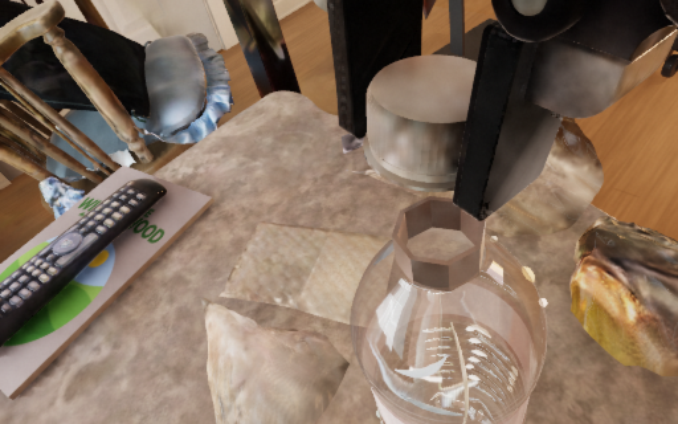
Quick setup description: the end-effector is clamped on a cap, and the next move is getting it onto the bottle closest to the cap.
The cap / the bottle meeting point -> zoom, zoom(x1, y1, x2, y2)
zoom(310, 50, 600, 340)
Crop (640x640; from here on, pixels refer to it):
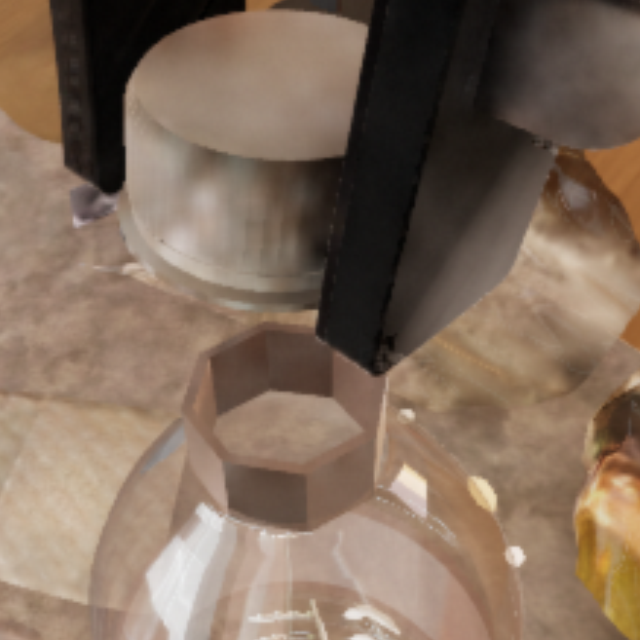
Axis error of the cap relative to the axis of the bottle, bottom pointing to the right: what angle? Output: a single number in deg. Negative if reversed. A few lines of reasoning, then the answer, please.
Bottom at (265, 213)
10 mm back along its center line: (274, 130)
If it were straight, that would be at (260, 132)
The difference has a component of 14.4 px to the right
At about 10.67 px/mm, that's 14.4 / 10.67 = 1.3 mm
Its top leans asin(1.3 / 10) = 7° that way, so its bottom points to the left
Answer: -7
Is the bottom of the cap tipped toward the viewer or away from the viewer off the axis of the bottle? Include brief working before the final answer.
If it were straight, the cap would be seen about 51° from end-on
It's seen about 53° from end-on
Its top leans 53 - 51 = 2° away from the viewer, so its bottom points toward the viewer
Answer: toward
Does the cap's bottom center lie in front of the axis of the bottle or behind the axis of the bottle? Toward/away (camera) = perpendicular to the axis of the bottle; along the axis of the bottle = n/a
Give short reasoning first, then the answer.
Bottom at (265, 213), bottle at (282, 392)
Gap along the axis ≈ 25.1 mm
Pushed straight on, it lands at (276, 375)
Its miss has a component of 17.3 px away from the viewer
Scale that way ≈ 6.25 px/mm
Offset = 17.3 / 6.25 = 2.8 mm
Answer: behind
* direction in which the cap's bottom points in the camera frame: [0.06, 0.70, 0.71]
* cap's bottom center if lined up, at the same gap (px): (272, 230)
